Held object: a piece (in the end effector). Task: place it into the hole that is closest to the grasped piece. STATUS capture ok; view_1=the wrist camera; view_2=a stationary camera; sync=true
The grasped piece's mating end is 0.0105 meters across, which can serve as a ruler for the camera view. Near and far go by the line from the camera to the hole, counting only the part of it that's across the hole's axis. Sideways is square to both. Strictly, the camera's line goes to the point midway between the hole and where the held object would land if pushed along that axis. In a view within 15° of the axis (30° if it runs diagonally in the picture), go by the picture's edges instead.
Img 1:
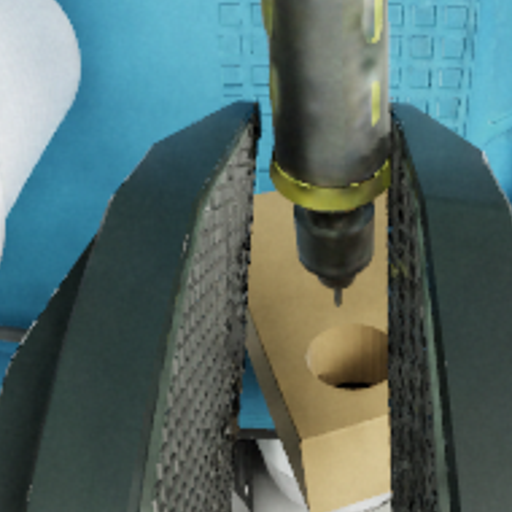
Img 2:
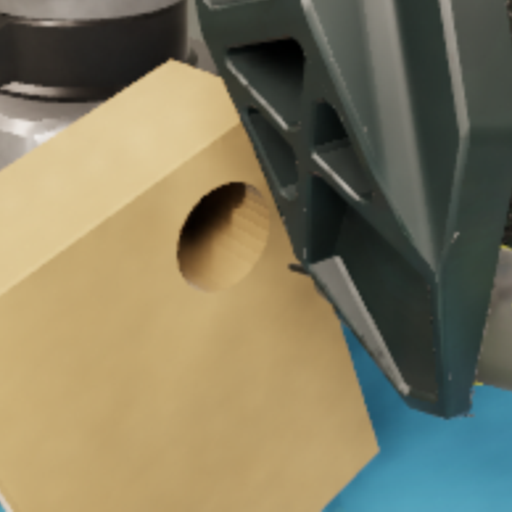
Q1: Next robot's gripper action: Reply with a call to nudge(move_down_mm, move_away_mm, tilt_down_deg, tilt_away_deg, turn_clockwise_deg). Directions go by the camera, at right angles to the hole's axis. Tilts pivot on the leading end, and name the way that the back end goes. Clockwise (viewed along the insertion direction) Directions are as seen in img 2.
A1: nudge(1.0, -2.0, 11, 9, 0)
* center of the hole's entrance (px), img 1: (353, 355)
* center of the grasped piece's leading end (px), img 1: (338, 305)
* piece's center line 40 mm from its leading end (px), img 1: (329, 78)
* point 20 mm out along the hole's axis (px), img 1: (352, 256)
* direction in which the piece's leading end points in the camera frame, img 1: [-0.01, 0.77, 0.64]
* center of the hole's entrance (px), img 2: (224, 237)
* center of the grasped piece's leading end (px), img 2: (289, 266)
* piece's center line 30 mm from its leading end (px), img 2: (487, 313)
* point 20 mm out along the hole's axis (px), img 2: (330, 299)
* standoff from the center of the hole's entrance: 10 mm
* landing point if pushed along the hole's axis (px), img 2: (237, 236)
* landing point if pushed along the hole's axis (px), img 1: (340, 353)
